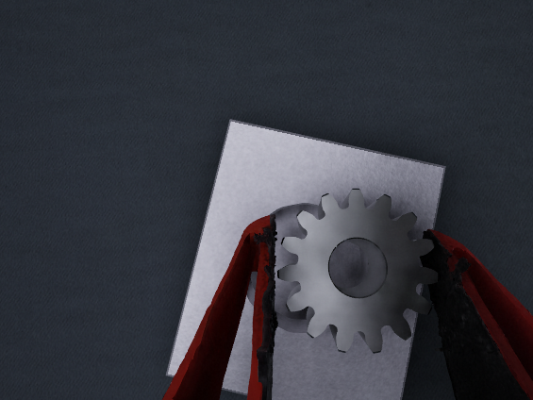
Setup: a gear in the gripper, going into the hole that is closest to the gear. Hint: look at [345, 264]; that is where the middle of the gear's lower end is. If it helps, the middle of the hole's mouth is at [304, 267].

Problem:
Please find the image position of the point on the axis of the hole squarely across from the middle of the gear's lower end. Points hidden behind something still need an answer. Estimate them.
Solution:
[304, 269]

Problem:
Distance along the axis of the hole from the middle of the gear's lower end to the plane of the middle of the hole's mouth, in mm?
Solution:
Hard to tell from nearly end-on: probably 0 to 11 mm. A look from the side would help.

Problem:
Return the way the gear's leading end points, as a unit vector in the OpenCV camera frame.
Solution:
[0.02, 0.21, 0.98]

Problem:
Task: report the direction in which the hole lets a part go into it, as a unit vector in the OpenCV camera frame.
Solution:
[0.02, 0.09, 1.00]

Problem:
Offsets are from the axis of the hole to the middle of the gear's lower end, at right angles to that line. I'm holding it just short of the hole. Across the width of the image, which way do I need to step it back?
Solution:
To the left.

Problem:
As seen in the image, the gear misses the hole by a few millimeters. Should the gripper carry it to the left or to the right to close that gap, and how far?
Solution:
To the left, 13.8 mm

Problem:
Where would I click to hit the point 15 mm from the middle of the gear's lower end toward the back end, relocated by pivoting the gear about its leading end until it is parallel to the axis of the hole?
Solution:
[352, 272]

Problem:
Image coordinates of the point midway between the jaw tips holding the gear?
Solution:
[351, 241]

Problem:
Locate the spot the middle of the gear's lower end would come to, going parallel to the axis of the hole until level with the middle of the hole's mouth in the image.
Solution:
[343, 262]

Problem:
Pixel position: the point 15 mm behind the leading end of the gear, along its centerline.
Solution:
[352, 266]

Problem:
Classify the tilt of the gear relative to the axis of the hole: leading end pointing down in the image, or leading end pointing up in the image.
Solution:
Down

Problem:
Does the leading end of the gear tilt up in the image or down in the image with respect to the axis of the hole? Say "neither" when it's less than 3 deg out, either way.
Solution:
Down
